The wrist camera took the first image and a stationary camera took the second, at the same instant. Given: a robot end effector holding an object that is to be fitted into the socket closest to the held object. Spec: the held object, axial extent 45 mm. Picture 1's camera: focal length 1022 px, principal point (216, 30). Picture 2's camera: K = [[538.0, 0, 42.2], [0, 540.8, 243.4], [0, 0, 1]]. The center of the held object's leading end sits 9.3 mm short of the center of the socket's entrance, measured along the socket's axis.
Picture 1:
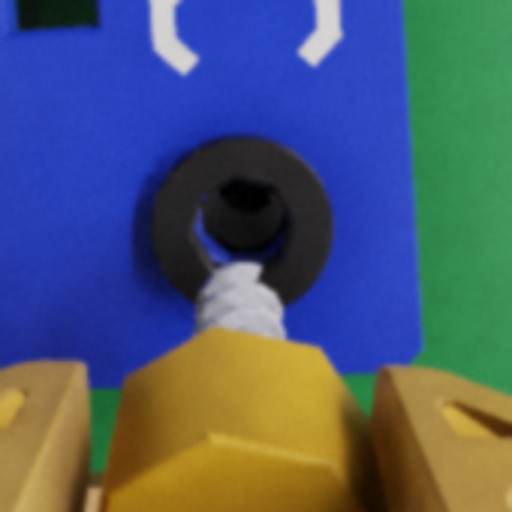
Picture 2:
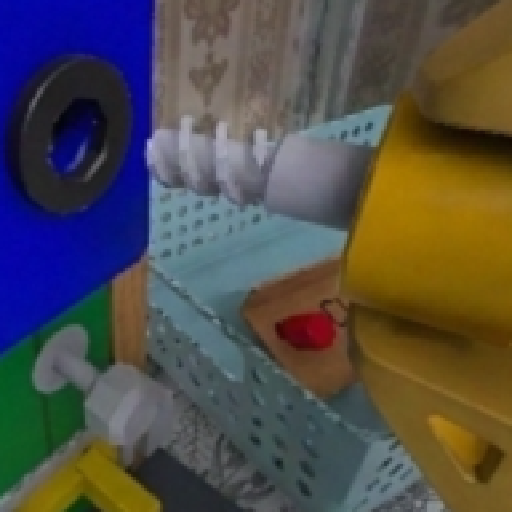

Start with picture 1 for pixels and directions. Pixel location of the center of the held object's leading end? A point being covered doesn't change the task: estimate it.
(238, 295)
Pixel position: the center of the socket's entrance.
(242, 228)
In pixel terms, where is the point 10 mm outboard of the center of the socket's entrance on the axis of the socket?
(242, 248)
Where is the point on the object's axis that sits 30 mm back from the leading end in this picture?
(239, 455)
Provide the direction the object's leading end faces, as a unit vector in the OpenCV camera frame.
[0.02, -0.25, 0.97]
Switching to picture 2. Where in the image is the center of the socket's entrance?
(81, 140)
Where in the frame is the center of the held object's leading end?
(155, 147)
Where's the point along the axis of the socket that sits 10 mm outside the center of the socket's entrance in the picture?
(132, 157)
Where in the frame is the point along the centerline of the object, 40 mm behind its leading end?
(495, 218)
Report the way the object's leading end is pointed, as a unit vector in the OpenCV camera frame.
[-0.80, -0.28, 0.53]
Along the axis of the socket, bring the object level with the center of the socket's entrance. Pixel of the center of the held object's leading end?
(108, 132)
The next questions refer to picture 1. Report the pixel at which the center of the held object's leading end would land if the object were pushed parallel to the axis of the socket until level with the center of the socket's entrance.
(238, 273)
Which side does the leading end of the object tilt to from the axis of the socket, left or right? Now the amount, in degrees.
0°
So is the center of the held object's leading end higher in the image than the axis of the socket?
No
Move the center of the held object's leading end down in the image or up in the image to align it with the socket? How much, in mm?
Up, 5.9 mm
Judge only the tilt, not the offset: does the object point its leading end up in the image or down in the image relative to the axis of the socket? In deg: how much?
Up, 12°
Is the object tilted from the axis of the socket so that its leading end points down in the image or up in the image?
Up
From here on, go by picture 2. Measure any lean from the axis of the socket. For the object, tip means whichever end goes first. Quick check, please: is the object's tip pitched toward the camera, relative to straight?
Yes
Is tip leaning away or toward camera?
toward
